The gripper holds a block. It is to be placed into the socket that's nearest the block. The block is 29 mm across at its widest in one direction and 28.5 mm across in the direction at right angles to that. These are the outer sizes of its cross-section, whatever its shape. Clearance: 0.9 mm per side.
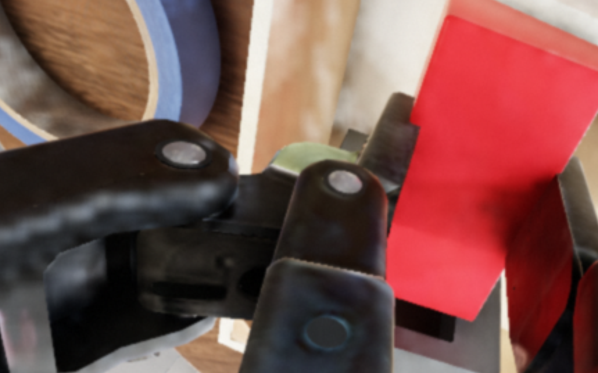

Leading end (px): [420, 265]
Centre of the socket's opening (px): [399, 279]
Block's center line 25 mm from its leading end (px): [457, 182]
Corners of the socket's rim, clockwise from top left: [352, 224], [461, 260], [453, 343], [323, 302]
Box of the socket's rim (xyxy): [323, 224, 461, 343]
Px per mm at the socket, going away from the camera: 2.7
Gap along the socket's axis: 4 mm
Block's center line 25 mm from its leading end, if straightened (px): [455, 182]
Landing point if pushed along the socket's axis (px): [415, 275]
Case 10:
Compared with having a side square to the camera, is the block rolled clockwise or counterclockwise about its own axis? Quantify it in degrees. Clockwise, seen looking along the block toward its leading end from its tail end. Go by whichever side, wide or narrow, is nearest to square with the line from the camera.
Counterclockwise, 10°
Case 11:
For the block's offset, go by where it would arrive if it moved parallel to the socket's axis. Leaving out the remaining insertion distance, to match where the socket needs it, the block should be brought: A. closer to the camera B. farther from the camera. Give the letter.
A
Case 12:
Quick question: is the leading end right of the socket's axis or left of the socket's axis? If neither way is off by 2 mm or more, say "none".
Right
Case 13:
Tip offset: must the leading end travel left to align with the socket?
Yes
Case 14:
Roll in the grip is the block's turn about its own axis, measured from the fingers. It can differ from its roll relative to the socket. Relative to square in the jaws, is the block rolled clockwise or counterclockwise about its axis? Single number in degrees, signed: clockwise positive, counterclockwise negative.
-1
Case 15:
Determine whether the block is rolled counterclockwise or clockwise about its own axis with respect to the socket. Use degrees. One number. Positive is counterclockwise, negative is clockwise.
+1
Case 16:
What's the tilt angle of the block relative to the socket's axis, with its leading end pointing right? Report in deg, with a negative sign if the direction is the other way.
-1
